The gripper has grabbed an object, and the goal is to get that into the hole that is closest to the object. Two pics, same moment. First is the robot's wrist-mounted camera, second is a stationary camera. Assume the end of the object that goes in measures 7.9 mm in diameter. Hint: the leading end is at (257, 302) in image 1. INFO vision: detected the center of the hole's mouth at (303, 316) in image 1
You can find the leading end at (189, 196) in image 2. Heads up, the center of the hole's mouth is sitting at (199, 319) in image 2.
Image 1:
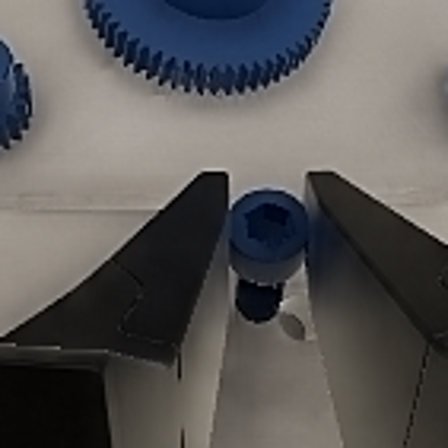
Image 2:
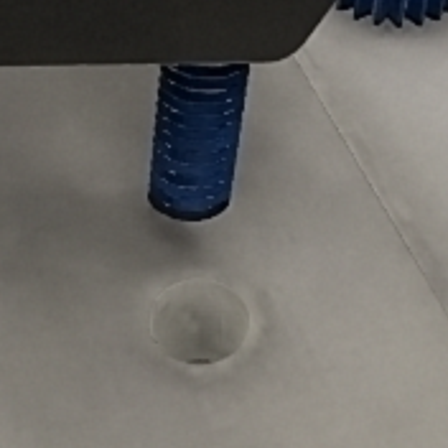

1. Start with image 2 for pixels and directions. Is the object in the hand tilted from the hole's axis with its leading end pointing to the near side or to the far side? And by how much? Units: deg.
near side, 10.4°
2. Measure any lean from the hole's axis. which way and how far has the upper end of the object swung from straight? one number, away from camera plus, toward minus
+10.4°
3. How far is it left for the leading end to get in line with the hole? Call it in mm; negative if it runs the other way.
-0.8
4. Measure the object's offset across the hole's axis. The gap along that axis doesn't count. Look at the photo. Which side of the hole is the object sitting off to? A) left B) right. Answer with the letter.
A
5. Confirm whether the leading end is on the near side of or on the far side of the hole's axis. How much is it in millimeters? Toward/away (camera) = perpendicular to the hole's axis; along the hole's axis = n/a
far side, 9.8 mm
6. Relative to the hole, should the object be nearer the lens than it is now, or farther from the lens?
Nearer
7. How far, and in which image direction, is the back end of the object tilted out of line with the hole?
6.2° to the right
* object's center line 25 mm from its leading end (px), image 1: (267, 233)
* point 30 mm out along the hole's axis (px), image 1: (358, 264)
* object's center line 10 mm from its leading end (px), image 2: (199, 107)
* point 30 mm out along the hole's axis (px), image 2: (198, 64)
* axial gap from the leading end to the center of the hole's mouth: 5.8 mm
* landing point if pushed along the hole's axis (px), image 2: (189, 236)
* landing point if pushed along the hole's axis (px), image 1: (250, 310)
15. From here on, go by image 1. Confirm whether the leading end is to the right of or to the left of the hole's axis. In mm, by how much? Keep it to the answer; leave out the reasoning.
left, 9.7 mm
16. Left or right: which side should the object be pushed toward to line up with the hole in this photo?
right
